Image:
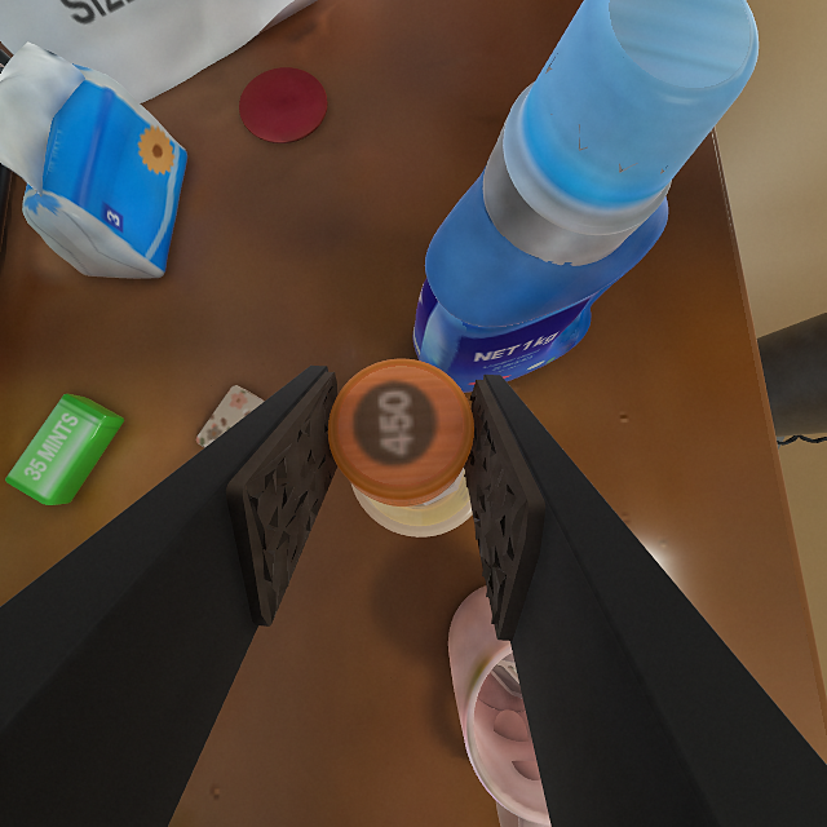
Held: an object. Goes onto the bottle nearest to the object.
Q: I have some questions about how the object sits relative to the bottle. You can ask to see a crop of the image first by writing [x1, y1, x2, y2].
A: [290, 310, 520, 540]
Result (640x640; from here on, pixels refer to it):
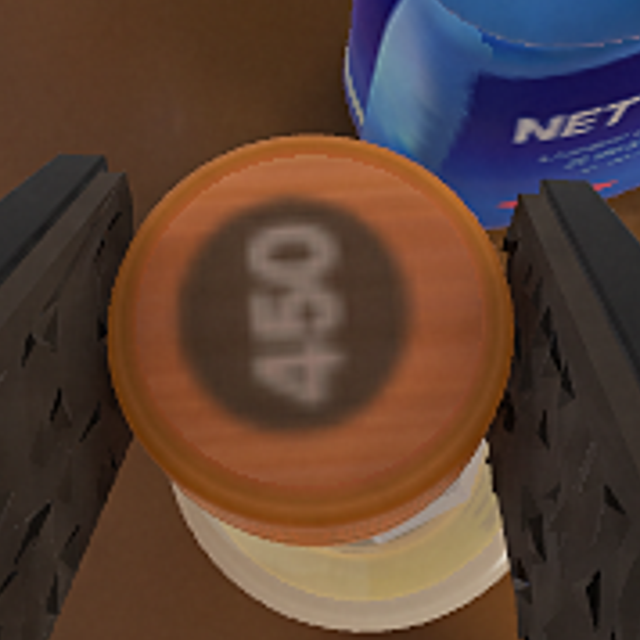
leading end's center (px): (317, 369)
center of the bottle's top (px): (372, 415)
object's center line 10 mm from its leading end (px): (313, 342)
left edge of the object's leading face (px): (145, 369)
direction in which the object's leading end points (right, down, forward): [0.00, 0.31, 0.95]

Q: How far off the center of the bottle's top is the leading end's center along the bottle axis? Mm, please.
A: Hard to tell when looking along the axis: probably 8 to 19 mm. A side view would settle it.
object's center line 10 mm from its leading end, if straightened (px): (313, 361)
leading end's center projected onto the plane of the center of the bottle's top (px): (321, 379)

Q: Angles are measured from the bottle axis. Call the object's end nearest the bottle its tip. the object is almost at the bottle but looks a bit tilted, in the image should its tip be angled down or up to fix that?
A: its tip should be angled up.

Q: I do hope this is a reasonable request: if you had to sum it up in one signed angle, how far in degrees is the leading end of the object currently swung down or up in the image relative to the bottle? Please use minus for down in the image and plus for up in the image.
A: -9.1°

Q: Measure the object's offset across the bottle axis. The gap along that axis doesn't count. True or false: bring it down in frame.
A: True

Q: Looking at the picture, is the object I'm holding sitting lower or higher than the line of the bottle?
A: higher
